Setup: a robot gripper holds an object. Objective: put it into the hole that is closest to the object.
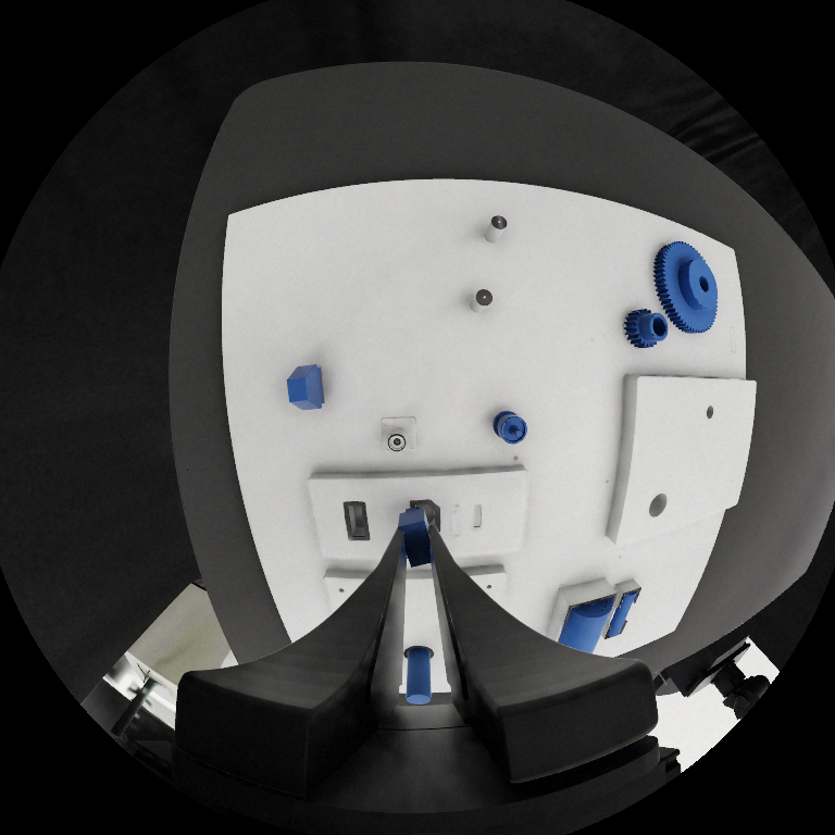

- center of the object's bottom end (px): (417, 521)
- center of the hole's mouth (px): (425, 520)
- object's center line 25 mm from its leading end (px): (417, 542)
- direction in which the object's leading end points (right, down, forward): [-0.01, -0.05, 1.00]
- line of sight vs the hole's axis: 29 deg
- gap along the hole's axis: 2 mm
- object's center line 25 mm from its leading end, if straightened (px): (416, 548)
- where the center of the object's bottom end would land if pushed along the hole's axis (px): (417, 520)

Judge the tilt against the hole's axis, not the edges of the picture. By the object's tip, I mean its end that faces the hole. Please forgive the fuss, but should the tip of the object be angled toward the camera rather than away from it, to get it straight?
Yes

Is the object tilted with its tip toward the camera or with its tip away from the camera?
It's tilted 7° with its tip away from the camera.

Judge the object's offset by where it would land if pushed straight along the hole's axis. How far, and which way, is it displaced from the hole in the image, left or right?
4 mm left

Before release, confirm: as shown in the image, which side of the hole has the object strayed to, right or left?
Left
